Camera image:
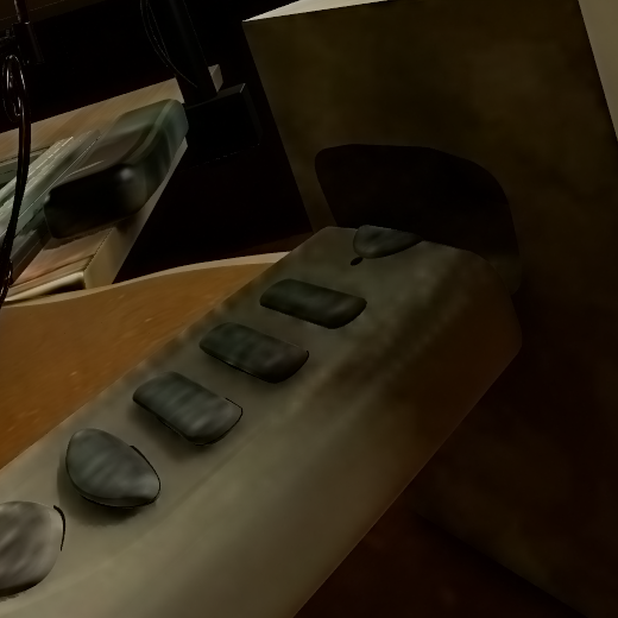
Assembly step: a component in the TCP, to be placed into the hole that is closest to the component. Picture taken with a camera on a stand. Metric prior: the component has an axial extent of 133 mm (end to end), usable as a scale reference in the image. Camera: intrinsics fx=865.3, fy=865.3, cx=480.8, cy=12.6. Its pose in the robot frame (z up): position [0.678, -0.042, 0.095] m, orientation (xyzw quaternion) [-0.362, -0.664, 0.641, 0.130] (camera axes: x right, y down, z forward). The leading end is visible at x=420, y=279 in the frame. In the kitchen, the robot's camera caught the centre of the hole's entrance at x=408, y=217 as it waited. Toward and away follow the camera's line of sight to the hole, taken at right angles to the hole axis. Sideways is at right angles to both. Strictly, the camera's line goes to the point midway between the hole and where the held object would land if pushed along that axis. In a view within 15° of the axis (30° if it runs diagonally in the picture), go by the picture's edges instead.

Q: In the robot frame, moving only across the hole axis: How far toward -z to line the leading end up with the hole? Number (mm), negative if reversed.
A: -10.2

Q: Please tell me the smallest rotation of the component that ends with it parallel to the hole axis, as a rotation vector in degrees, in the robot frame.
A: [0, -8, -1]

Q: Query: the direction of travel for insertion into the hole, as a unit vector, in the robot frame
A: [-1.00, 0.00, 0.00]

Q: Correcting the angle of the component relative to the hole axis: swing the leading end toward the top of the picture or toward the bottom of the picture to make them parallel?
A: down

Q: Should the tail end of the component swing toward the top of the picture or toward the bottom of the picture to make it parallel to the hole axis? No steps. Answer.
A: up

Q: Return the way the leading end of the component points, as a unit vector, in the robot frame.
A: [-0.99, -0.02, 0.14]

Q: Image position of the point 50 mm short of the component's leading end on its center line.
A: x=153, y=528

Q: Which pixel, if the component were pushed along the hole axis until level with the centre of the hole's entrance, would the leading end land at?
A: x=428, y=273

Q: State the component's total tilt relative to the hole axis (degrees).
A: 8°
